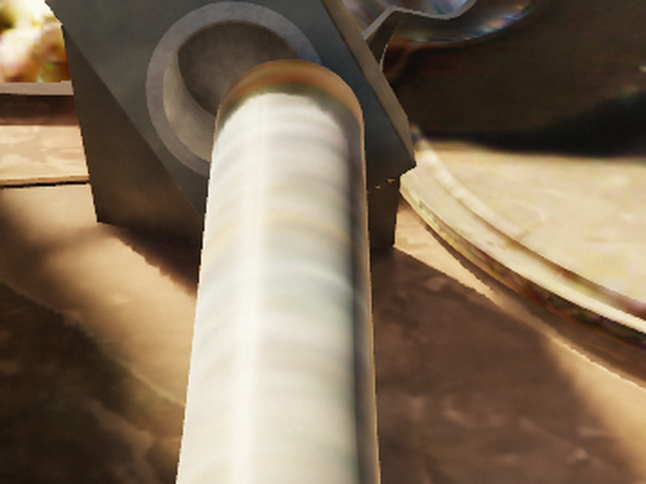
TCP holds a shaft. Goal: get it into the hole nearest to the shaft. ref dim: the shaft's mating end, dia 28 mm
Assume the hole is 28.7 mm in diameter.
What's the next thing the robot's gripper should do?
Tilt the shaft's rear end 2° left and 12° towards the camera, pivoting on its leading end. Move the shaft 11 mm left and 2 mm towards the camera. Then slide it straight in.
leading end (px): (289, 125)
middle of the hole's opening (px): (236, 97)
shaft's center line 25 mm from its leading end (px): (287, 205)
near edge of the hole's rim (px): (245, 20)
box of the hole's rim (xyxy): [162, 20, 310, 168]
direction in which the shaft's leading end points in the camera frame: [0.01, -0.76, 0.65]
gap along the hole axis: 6 mm
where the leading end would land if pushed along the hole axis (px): (290, 115)
